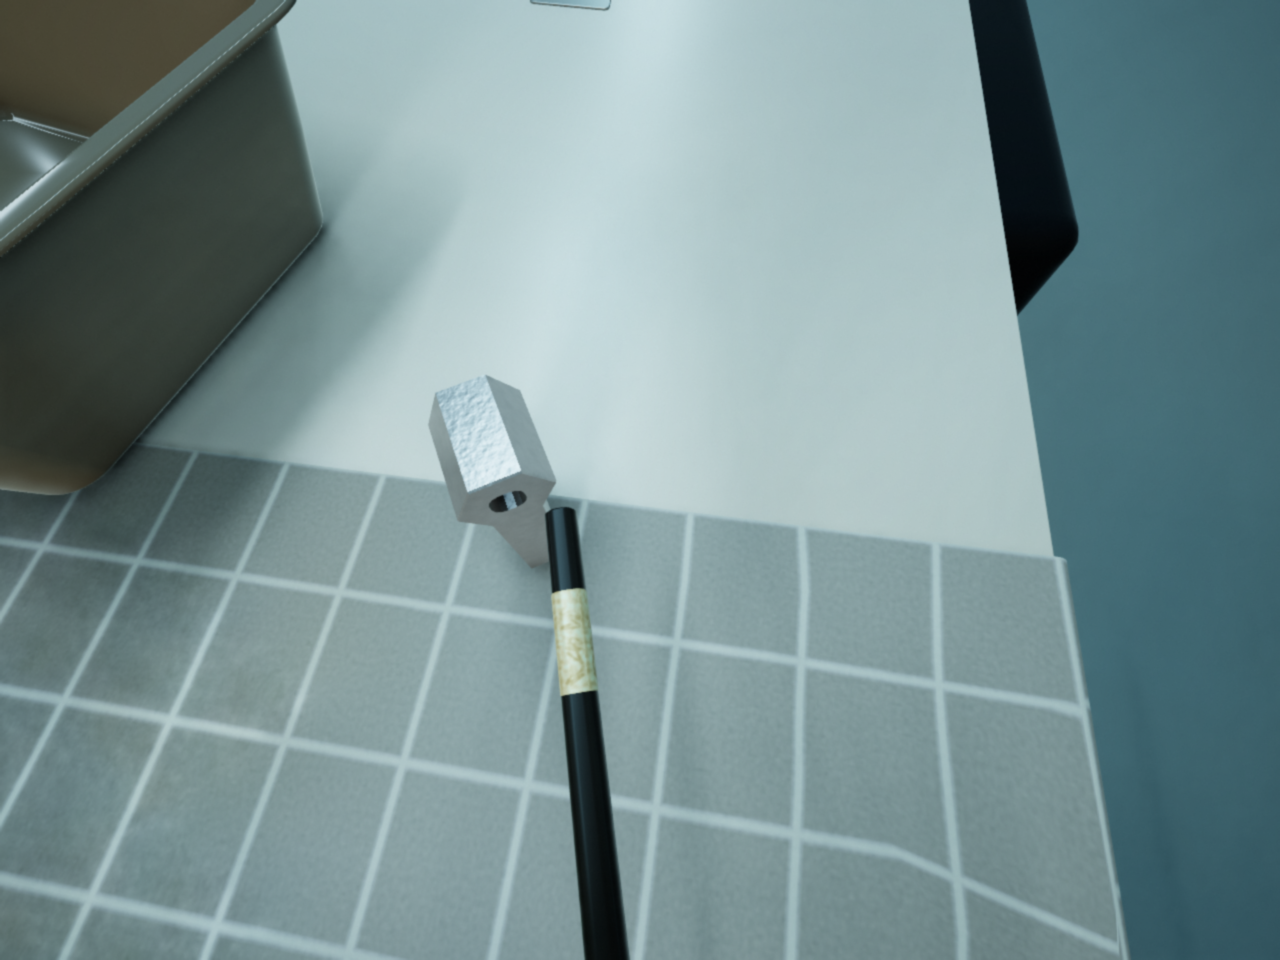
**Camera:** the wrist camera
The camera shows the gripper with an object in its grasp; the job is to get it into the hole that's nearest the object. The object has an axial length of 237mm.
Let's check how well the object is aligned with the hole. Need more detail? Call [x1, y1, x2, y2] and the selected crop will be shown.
[460, 330, 740, 610]
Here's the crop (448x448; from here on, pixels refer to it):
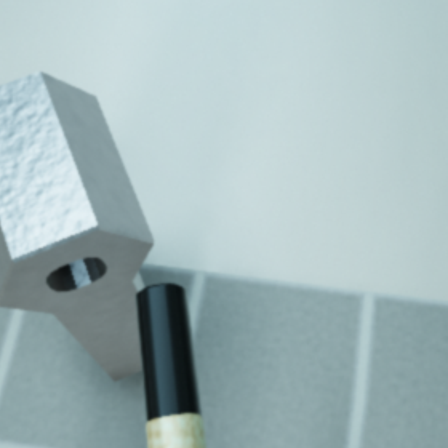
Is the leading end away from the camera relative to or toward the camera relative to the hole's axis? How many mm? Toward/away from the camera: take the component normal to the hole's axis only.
15 mm toward
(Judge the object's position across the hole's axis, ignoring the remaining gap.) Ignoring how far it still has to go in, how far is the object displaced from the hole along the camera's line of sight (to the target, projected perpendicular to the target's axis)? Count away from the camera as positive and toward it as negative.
-15 mm
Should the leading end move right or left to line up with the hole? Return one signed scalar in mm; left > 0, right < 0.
+11
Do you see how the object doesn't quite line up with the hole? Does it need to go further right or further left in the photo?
It needs to go further left.
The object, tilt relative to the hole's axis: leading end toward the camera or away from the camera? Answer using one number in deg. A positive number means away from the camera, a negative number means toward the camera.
-2.5
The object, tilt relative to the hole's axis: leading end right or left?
Right
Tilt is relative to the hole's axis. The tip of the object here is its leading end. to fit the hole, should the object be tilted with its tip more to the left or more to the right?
left
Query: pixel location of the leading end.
(161, 290)
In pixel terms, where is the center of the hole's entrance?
(77, 275)
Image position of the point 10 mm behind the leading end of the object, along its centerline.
(168, 357)
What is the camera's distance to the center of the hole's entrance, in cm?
14.7 cm
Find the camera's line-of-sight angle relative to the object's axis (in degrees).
69.1
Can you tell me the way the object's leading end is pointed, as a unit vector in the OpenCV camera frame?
[-0.15, -0.91, 0.39]
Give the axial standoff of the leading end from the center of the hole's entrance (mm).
15
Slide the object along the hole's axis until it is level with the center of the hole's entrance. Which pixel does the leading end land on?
(128, 208)
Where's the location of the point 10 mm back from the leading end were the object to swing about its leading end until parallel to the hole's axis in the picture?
(185, 352)
